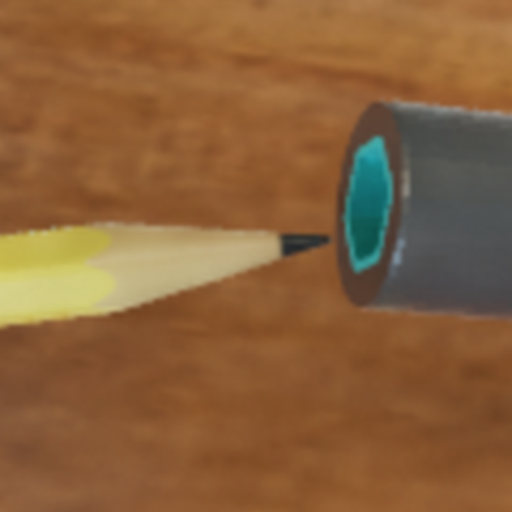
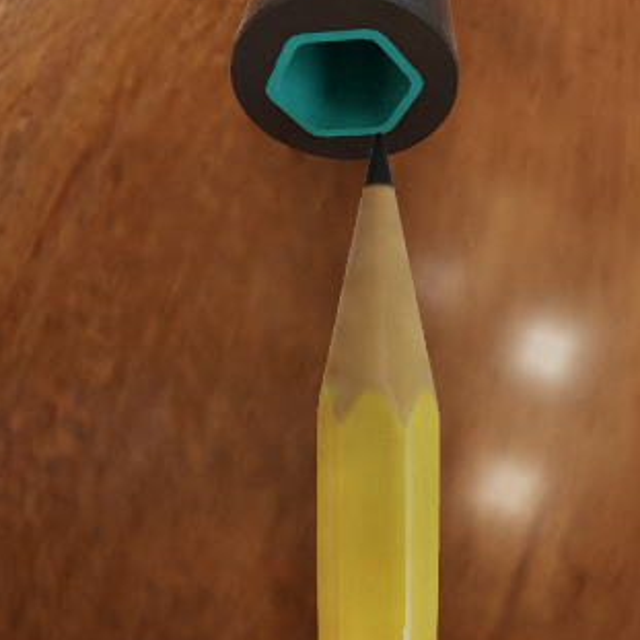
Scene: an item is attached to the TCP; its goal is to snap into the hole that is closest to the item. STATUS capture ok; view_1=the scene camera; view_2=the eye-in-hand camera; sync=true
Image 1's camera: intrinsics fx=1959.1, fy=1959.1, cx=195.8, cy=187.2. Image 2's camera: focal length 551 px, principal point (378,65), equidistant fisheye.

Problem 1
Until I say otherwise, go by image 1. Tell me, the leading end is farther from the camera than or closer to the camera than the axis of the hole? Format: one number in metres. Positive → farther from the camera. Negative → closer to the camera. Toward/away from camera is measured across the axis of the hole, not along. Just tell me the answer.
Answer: -0.0004
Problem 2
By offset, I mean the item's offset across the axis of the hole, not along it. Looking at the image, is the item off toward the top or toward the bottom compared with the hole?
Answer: It's off toward the bottom of the image.
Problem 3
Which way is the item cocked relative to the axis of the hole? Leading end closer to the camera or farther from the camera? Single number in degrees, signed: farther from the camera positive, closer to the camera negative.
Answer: -16
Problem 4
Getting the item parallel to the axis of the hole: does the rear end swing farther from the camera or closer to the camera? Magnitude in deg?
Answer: closer, 16°
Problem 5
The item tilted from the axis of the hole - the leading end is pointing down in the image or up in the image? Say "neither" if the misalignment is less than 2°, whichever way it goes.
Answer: up
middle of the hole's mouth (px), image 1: (367,204)
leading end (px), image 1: (332,239)
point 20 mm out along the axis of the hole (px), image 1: (131,181)
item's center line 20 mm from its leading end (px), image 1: (92,269)
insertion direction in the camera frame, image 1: [0.97, 0.09, 0.23]
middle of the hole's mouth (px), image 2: (343,88)
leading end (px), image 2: (378,131)
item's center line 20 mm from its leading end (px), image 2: (377,416)
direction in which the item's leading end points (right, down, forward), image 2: [0.00, -0.88, 0.48]
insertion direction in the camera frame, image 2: [0.02, -0.66, 0.75]
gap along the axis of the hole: 0.0029 m
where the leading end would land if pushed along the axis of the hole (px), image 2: (379,103)
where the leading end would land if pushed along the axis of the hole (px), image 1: (365,242)
